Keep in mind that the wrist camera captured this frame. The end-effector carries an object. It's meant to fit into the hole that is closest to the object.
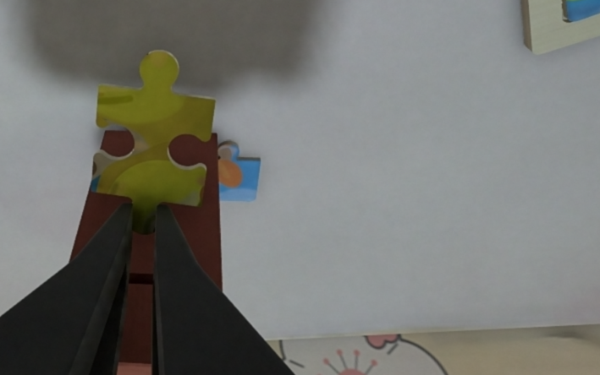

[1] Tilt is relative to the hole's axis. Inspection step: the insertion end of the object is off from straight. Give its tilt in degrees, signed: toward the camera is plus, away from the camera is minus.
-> 21.9°
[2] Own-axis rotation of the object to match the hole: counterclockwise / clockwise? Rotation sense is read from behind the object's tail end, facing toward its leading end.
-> Counterclockwise
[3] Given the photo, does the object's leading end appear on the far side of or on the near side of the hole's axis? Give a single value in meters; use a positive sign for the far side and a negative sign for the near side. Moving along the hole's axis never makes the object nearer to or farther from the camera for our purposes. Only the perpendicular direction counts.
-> -0.0018
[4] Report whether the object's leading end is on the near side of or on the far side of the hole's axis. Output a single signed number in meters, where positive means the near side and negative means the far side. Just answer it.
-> 0.0018
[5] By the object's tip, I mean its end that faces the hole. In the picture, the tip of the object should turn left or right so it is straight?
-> right
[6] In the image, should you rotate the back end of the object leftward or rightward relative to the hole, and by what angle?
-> Leftward, 11.1°
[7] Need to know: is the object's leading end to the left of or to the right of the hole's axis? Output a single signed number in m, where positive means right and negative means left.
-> 0.0002
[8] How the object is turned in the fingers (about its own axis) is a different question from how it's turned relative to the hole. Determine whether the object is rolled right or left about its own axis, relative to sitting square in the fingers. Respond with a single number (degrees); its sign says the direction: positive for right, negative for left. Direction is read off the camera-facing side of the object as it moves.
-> -5.4
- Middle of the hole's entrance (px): (147,278)
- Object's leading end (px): (142,232)
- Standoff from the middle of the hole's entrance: 0.0279 m
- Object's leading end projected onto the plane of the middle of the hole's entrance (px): (149,284)
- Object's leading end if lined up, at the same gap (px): (141,226)
